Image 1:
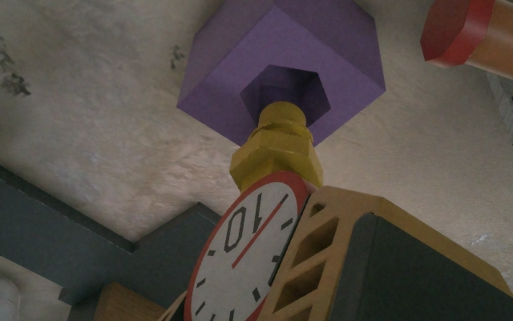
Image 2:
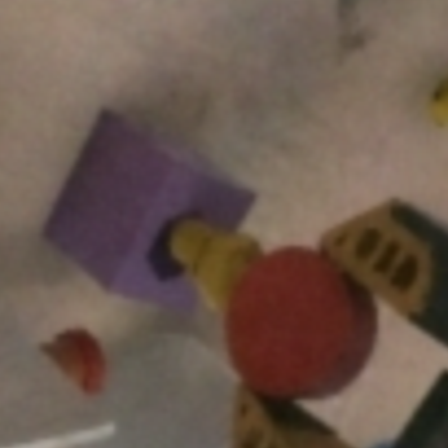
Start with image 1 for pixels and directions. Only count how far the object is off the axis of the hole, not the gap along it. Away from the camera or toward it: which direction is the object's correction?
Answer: Toward the camera.
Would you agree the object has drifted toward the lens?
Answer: No
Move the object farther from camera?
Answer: No
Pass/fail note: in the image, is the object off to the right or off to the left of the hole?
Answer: Off to the left
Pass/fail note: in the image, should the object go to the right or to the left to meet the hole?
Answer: To the right
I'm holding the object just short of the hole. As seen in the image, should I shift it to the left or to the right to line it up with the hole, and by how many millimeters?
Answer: To the right, 0.6 mm
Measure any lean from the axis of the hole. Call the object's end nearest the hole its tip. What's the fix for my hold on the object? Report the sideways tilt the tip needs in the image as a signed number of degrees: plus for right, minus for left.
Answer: -2°
